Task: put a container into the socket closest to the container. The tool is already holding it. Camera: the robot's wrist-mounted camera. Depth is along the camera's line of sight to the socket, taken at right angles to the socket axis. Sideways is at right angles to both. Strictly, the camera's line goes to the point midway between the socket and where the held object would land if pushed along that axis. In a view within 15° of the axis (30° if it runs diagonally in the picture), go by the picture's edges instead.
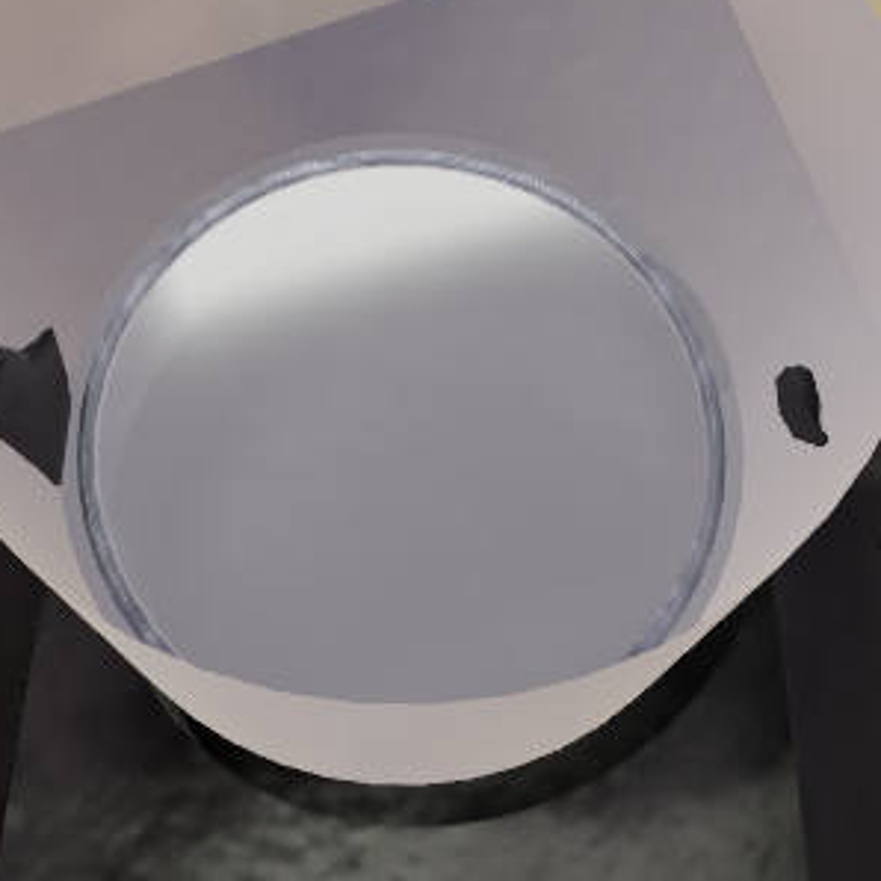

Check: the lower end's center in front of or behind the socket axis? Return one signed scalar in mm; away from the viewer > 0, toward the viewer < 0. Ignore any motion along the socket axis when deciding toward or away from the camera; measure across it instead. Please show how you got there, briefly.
Lower end at (400, 438), socket at (429, 484)
Gap along the axis ≈ 10.1 mm
Pushed straight in, it lands at (425, 492)
Its miss has a component of 5.5 px toward the viewer
Scale that way ≈ 10.87 px/mm
Offset = 5.5 / 10.87 = 0.5 mm
Final answer: -0.5
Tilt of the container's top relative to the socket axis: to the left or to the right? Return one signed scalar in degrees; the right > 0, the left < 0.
8
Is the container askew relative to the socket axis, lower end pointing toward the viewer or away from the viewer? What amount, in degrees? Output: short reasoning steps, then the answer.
Lower end at (400, 438)
30 mm back along its center line: (400, 281)
If it were straight, that would be at (306, 240)
The difference has a component of 70.9 px toward the viewer
At about 12.64 px/mm, that's 70.9 / 12.64 = 5.6 mm
Its top leans asin(5.6 / 30) = 11° that way, so its lower end points away from the viewer
Final answer: 11 degrees away
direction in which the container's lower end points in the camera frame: [0.02, 0.46, 0.89]
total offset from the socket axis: 0.8 mm
